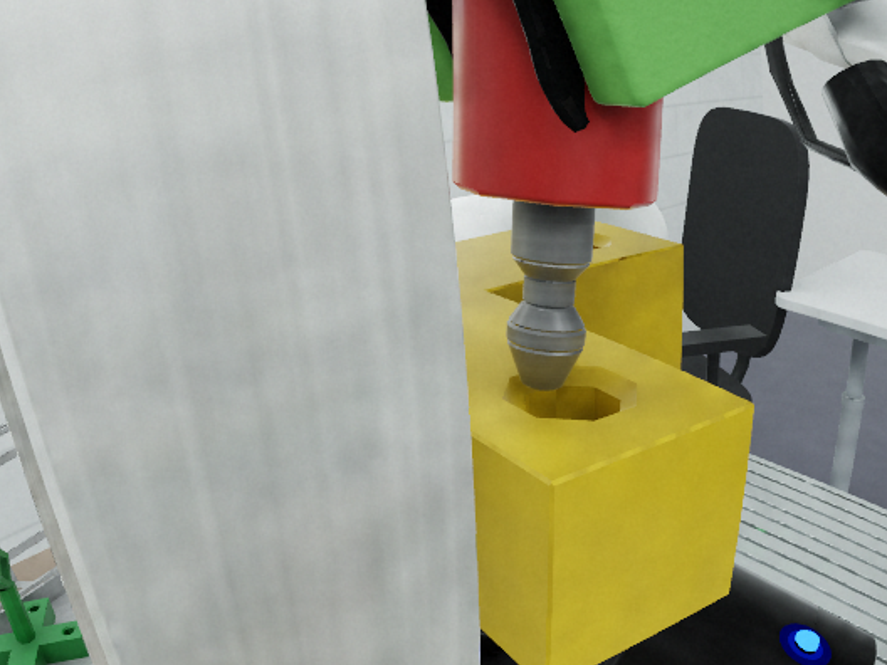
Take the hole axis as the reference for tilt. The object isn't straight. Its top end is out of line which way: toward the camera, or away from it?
away

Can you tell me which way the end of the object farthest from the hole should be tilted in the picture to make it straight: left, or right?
Left

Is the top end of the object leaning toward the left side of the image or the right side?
Right side

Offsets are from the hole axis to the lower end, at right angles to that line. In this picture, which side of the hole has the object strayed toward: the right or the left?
It has strayed toward the left.

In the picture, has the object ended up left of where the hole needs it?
Yes
